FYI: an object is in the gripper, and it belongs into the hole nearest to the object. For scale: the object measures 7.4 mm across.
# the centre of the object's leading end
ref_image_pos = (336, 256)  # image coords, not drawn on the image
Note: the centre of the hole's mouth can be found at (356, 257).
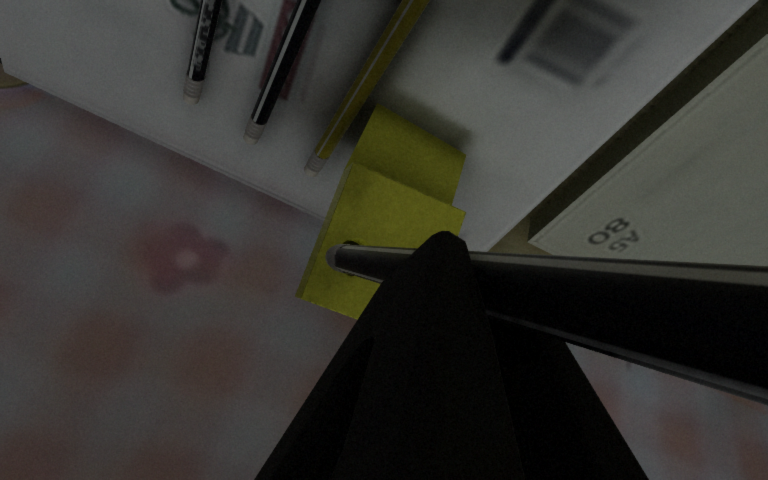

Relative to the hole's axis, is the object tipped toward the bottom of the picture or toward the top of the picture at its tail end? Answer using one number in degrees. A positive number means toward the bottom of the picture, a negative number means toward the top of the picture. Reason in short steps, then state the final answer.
Leading end at (336, 256)
50 mm back along its center line: (386, 266)
If it were straight, that would be at (387, 249)
The difference has a component of 16.4 px toward the bottom of the picture
At about 5.41 px/mm, that's 16.4 / 5.41 = 3.0 mm
Its tail end leans asin(3.0 / 50) = 3° that way, so its leading end points toward the top of the picture
Final answer: 3
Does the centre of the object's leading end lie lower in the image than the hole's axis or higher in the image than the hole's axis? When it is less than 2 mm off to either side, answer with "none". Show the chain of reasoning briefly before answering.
Leading end at (336, 256), hole at (356, 257)
Gap along the axis ≈ 12.3 mm
Pushed straight in, it lands at (328, 258)
Its miss has a component of 0.7 px toward the bottom of the picture
Scale that way ≈ 3.29 px/mm
Offset = 0.7 / 3.29 = 0.2 mm
Final answer: none
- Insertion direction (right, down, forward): [-0.28, 0.06, 0.96]
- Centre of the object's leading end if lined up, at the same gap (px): (366, 256)
